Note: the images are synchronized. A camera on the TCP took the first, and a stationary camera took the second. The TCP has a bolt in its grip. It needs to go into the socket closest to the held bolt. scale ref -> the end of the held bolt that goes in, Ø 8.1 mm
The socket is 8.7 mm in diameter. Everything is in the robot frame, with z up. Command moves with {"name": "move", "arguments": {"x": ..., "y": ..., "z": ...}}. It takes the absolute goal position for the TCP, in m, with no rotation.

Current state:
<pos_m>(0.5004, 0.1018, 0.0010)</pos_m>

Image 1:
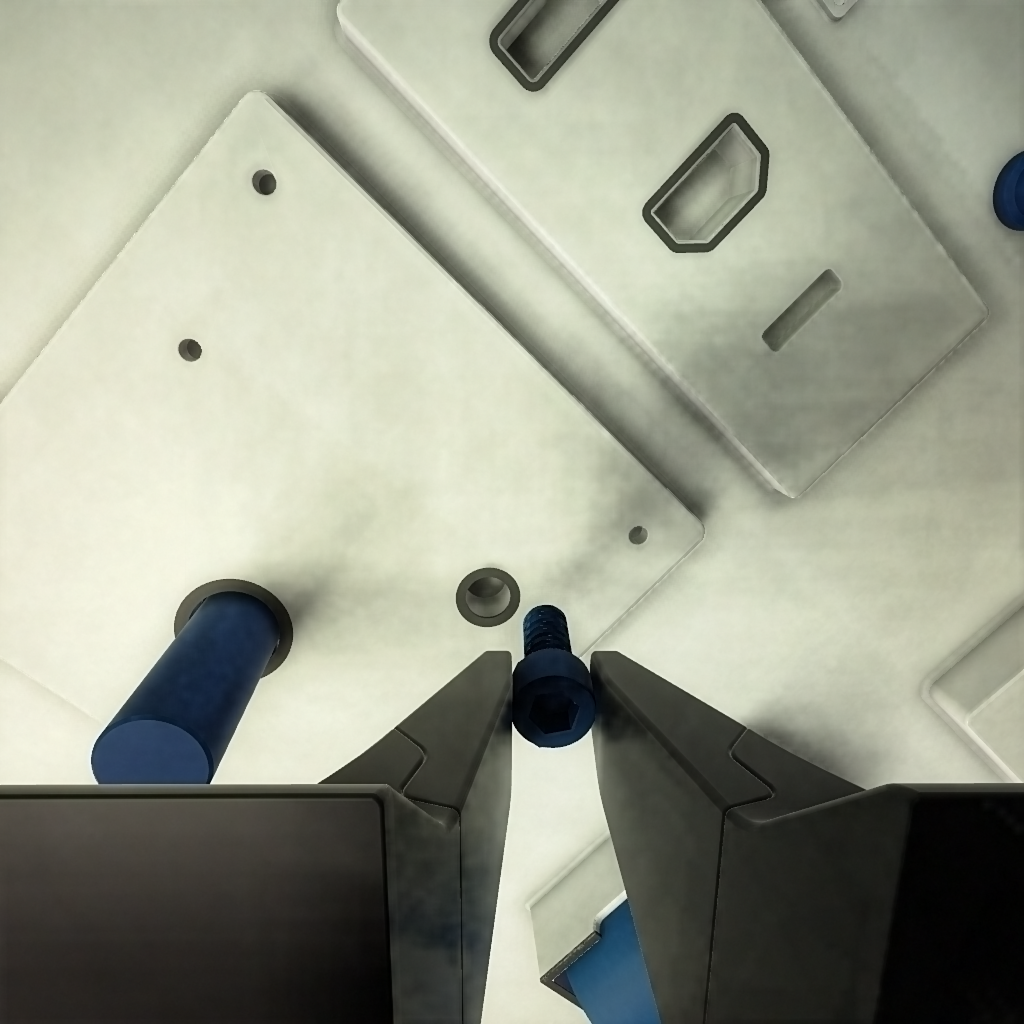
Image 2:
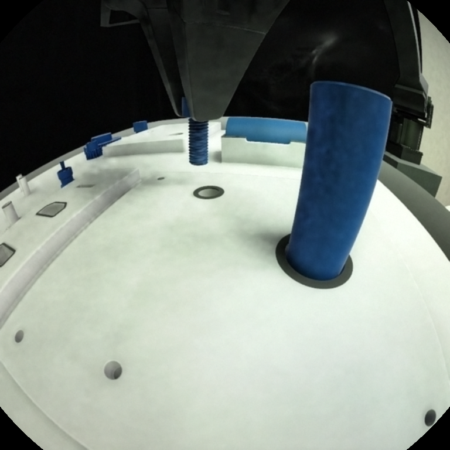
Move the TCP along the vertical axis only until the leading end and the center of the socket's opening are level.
{"name": "move", "arguments": {"x": 0.5004, "y": 0.1018, "z": -0.0092}}
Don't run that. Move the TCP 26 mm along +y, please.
{"name": "move", "arguments": {"x": 0.5004, "y": 0.1278, "z": 0.0010}}
